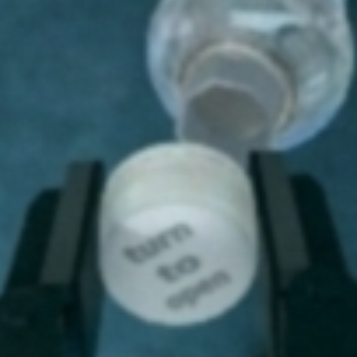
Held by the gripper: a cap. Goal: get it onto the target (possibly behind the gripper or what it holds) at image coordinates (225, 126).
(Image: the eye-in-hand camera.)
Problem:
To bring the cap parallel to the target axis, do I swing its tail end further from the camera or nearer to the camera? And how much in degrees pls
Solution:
2° nearer
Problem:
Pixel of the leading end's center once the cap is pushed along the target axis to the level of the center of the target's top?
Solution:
(208, 124)
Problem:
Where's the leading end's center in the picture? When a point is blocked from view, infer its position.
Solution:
(178, 205)
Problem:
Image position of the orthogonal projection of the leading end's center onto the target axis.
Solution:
(199, 207)
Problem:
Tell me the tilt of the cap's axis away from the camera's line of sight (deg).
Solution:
40
